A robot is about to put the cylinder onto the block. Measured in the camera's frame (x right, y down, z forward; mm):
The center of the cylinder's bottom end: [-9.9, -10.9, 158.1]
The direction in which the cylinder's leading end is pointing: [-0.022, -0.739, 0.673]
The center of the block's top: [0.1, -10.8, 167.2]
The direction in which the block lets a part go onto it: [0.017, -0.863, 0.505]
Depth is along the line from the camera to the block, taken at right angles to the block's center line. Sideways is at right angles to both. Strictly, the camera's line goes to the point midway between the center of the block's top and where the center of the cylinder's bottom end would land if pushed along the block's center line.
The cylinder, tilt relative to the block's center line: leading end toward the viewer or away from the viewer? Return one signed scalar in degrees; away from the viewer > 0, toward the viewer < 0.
12
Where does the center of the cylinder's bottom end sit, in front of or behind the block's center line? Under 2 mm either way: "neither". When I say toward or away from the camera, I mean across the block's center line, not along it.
In front
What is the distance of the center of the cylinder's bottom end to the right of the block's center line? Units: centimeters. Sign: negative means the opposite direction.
-1.03
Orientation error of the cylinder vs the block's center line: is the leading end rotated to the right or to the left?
Left
